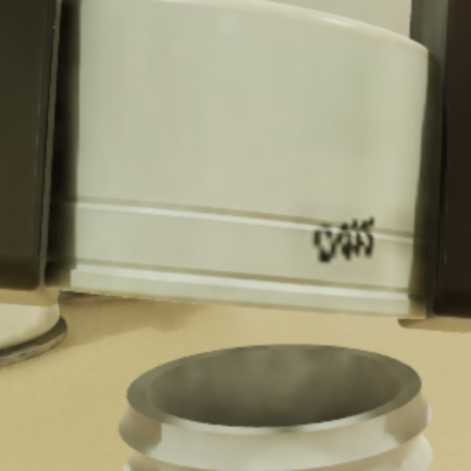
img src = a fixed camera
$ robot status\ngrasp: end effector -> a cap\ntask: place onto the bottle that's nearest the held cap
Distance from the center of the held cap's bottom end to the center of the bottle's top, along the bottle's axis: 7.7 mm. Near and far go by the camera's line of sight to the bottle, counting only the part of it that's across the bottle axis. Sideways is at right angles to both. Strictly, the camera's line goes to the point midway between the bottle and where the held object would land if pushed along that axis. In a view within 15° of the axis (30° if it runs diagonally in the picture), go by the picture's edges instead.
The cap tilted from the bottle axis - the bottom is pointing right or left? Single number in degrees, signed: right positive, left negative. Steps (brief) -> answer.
Bottom at (241, 302)
20 mm back along its center line: (255, 70)
If it were straight, that would be at (225, 66)
The difference has a component of 29.7 px right
At about 12.72 px/mm, that's 29.7 / 12.72 = 2.3 mm
Its top leans asin(2.3 / 20) = 7° that way, so its bottom points left
Answer: -7
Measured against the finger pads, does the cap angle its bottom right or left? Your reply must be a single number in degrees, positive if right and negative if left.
0
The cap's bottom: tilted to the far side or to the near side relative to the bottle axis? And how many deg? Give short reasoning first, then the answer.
If it were straight, the cap would be seen about 75° from end-on
It's seen about 89° from end-on
Its top leans 89 - 75 = 14° to the far side, so its bottom points to the near side
Answer: near side, 14°
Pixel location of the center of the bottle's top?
(279, 384)
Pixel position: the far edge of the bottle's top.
(275, 343)
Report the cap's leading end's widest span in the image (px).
397 px
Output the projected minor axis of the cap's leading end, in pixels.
10 px
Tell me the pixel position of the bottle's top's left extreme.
(125, 391)
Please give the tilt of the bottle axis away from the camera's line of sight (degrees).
71°
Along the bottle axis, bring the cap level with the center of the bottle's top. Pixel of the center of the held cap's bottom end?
(247, 385)
